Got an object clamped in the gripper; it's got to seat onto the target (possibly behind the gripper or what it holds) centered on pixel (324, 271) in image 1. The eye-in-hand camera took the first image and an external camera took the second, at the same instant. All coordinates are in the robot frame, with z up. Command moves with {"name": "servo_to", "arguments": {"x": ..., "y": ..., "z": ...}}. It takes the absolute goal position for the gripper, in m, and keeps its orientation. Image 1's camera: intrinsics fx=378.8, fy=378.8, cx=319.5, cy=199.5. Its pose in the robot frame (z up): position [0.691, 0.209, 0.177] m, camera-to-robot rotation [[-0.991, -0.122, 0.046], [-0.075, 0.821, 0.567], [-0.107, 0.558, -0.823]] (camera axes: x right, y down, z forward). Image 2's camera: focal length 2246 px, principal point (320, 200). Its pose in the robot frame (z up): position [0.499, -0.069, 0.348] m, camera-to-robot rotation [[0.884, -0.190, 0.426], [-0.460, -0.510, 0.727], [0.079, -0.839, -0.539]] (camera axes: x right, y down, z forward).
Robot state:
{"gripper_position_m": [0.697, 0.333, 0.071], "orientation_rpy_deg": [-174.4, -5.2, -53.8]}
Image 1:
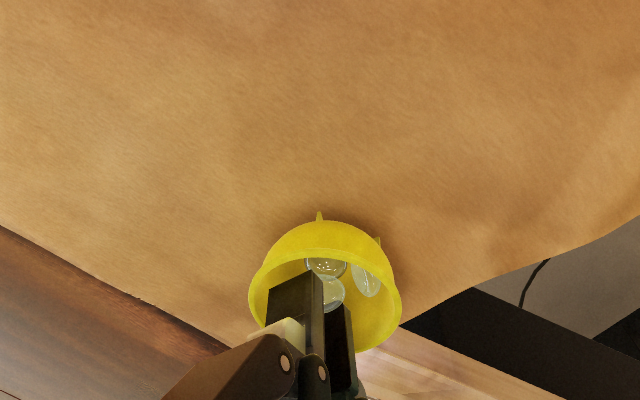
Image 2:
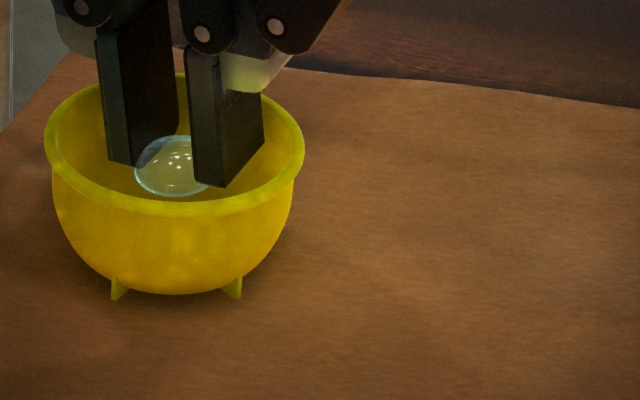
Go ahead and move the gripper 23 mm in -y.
{"name": "servo_to", "arguments": {"x": 0.697, "y": 0.310, "z": 0.071}}

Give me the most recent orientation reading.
[-174.4, -5.2, -53.8]
